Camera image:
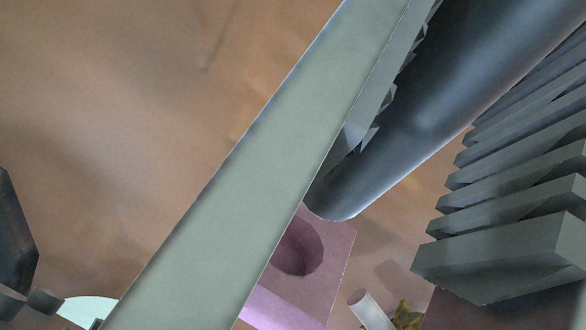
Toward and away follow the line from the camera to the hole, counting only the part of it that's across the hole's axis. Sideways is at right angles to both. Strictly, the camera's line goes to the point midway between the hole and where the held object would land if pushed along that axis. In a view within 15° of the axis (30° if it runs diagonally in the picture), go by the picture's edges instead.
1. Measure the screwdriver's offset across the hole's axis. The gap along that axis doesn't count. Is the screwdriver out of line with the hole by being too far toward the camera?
Yes
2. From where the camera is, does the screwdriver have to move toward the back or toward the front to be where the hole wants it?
back
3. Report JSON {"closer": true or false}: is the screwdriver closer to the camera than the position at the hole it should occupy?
{"closer": true}
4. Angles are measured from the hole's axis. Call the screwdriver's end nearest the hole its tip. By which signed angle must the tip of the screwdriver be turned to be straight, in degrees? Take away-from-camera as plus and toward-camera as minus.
-11°
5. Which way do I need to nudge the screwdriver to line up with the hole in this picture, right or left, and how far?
Right, 1.9 mm
